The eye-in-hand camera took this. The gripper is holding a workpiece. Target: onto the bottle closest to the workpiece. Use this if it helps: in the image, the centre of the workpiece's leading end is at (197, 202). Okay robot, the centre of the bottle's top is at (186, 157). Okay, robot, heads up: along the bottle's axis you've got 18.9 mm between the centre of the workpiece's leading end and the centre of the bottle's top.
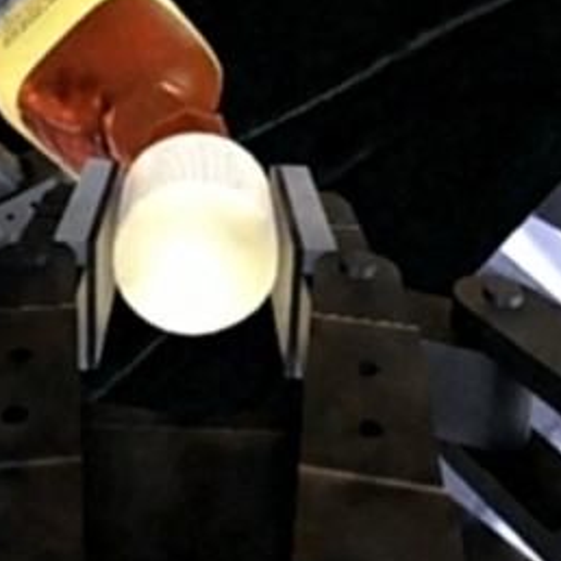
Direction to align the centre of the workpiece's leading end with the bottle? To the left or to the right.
Right
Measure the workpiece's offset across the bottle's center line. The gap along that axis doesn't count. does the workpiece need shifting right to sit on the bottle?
yes
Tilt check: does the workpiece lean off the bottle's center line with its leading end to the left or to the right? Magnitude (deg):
21 degrees right
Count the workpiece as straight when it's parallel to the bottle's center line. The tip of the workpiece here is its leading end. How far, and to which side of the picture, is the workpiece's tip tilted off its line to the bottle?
21° to the right
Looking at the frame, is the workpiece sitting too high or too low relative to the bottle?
Too low
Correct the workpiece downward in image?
No
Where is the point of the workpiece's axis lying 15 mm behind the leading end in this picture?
(196, 235)
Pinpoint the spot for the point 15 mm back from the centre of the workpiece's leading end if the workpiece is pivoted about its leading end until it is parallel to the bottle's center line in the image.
(225, 234)
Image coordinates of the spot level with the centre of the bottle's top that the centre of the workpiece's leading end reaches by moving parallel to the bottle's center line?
(168, 169)
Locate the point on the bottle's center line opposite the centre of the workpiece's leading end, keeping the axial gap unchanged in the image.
(216, 189)
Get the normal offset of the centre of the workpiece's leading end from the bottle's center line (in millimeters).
5
